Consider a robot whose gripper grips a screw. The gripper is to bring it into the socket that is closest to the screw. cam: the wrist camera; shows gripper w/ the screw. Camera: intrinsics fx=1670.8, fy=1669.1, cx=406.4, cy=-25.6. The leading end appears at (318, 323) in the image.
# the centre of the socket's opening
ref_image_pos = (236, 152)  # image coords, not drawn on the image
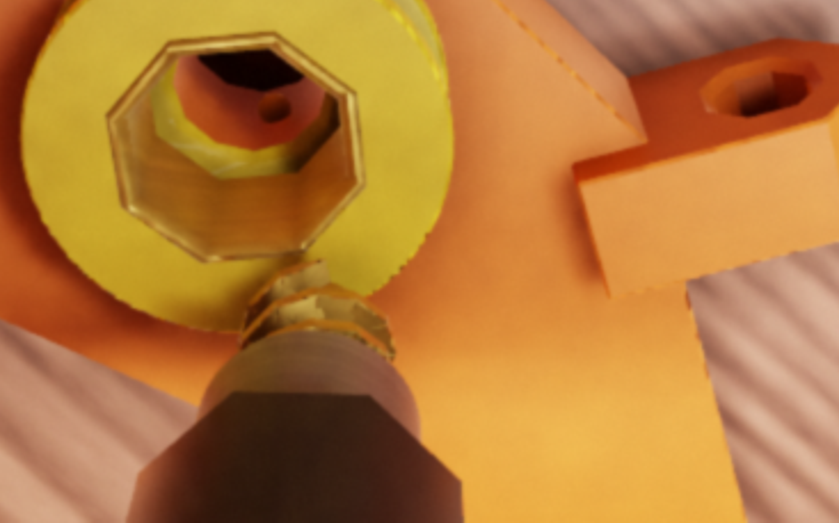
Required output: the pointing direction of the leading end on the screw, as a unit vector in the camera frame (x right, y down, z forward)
[-0.01, -0.28, 0.96]
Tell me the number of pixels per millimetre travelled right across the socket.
12.8
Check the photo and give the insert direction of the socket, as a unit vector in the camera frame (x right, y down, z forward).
[-0.02, -0.36, 0.93]
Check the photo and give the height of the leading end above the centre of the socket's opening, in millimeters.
2.0 mm
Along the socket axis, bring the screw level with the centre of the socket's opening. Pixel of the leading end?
(319, 310)
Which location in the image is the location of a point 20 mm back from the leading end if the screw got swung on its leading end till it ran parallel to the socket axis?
(310, 483)
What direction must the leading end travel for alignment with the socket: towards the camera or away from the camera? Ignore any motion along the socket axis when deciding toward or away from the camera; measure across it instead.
Towards
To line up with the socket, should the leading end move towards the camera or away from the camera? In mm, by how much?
Towards, 13.6 mm
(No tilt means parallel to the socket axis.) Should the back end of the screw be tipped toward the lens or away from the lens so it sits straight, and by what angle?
Away from the lens, 4°
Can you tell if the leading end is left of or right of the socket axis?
Right
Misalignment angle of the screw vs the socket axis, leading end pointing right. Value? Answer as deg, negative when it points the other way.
1
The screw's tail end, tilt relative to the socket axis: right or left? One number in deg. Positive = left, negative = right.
1
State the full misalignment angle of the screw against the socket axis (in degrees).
4°
